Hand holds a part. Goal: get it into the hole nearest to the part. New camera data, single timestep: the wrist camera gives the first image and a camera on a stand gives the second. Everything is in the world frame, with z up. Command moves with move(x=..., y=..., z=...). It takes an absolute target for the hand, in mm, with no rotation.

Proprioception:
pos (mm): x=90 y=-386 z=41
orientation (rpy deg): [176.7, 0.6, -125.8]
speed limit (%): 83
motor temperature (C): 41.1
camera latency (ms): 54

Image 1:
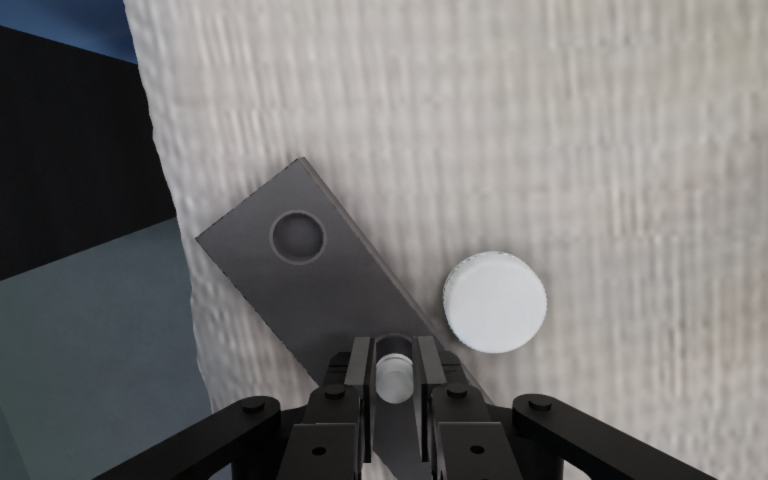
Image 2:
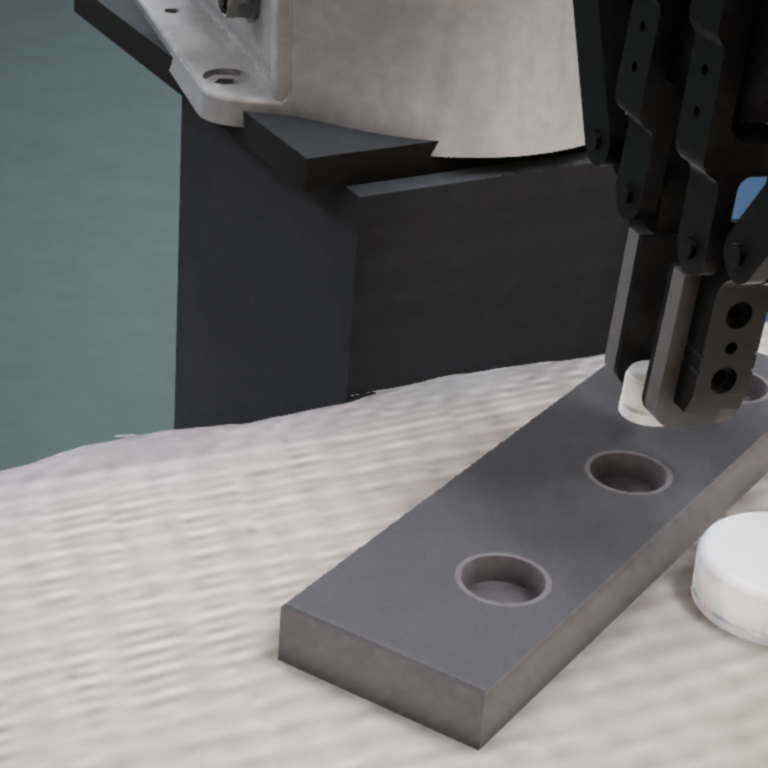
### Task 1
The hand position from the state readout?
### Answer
x=90 y=-386 z=41

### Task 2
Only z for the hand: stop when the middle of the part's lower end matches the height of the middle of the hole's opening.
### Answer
move(x=90, y=-386, z=25)

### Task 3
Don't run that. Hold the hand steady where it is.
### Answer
move(x=90, y=-386, z=41)
